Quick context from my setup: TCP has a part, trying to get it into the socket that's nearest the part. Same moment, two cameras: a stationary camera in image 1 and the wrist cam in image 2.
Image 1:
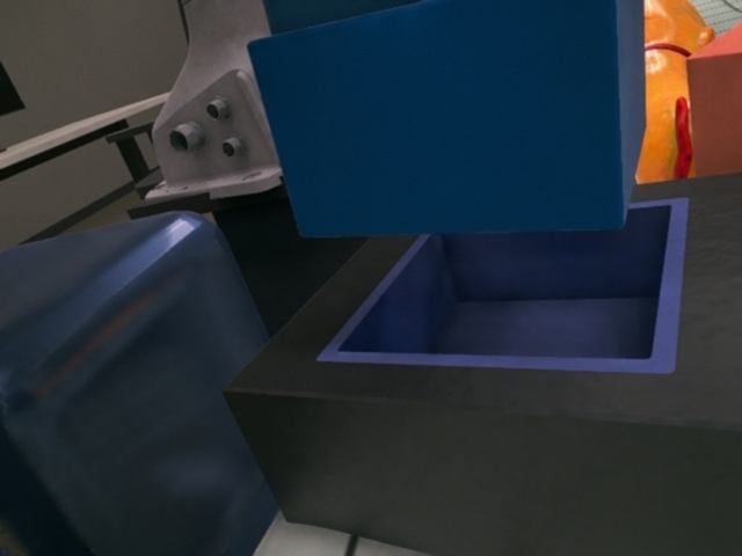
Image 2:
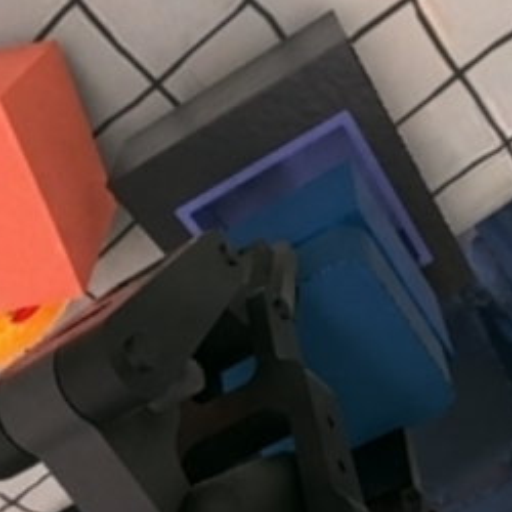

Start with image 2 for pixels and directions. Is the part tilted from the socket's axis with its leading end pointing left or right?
right
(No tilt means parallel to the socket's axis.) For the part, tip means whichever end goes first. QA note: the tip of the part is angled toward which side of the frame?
Right
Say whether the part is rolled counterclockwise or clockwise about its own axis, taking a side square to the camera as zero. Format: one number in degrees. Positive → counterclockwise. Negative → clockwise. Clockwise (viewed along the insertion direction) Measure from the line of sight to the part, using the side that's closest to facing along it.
30
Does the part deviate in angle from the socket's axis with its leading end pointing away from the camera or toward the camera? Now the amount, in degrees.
away, 3°
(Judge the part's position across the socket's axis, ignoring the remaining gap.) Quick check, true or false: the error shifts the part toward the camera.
False
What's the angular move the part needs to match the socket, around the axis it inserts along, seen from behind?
2 degrees clockwise
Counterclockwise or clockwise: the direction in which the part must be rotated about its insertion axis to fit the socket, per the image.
clockwise
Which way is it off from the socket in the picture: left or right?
Right
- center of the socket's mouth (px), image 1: (512, 274)
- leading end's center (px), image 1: (485, 178)
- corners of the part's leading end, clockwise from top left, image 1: (298, 238), (409, 150), (646, 126), (623, 230)
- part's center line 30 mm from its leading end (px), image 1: (465, 34)
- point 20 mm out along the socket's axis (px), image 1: (495, 196)
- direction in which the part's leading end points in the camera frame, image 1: [0.21, 0.89, 0.41]
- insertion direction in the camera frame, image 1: [0.29, 0.87, 0.40]
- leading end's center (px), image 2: (317, 273)
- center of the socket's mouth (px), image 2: (309, 236)
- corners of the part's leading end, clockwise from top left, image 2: (193, 249), (349, 157), (436, 296), (292, 369)
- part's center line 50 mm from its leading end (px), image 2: (320, 362)
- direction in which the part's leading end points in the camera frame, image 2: [-0.03, -0.52, 0.85]
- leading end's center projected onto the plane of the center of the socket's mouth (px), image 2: (312, 238)
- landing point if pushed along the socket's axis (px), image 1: (507, 275)
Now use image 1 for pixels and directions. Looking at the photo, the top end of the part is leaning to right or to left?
right
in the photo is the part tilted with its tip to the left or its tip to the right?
left
